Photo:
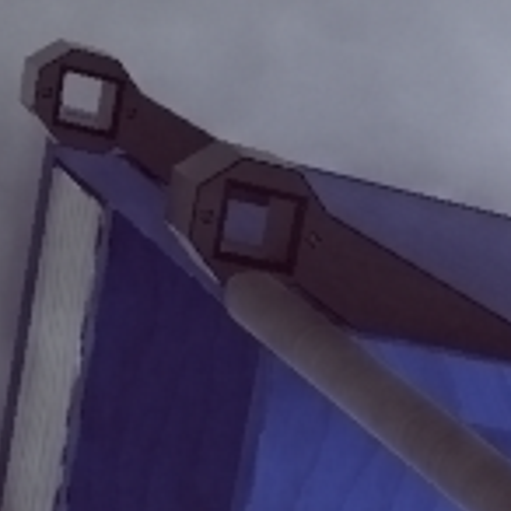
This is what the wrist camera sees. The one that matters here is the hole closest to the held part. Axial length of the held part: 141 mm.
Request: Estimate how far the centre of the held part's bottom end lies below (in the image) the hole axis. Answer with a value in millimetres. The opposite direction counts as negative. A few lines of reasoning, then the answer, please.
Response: Leading end at (240, 287), hole at (260, 228)
Gap along the axis ≈ 2.4 mm
Pushed straight in, it lands at (235, 283)
Its miss has a component of 51.0 px toward the bottom of the picture
Scale that way ≈ 9.38 px/mm
Offset = 51.0 / 9.38 = 5.4 mm
=> 5.4

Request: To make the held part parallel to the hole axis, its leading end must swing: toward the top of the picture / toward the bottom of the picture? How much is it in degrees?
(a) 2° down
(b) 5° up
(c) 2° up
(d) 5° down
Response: d

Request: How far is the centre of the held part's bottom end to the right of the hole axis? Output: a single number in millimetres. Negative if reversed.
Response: -3.6

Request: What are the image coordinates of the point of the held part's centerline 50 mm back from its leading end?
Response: (438, 446)

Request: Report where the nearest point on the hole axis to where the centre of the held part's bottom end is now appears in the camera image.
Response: (265, 232)
